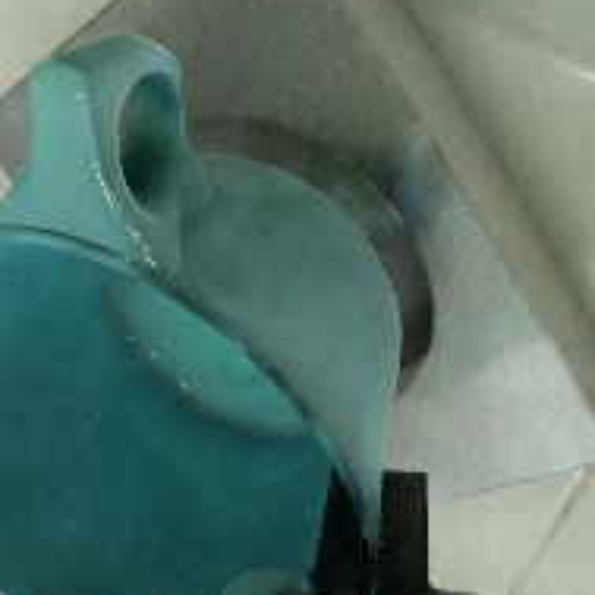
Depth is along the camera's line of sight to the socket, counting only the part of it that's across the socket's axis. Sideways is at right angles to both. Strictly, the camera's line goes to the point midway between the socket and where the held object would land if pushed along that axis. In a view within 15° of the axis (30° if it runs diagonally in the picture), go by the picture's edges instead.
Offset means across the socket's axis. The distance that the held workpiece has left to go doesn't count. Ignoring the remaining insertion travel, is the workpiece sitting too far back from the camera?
No.

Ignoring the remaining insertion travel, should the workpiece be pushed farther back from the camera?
Yes.

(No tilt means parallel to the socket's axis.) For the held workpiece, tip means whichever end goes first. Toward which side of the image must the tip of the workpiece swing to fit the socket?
Right

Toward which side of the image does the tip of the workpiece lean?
Left

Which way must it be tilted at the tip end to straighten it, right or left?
right

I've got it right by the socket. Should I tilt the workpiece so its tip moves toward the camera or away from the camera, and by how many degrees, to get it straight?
Tip toward the camera, 2°

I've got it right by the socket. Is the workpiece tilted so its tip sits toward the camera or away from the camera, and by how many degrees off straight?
Tip away from the camera, 2°
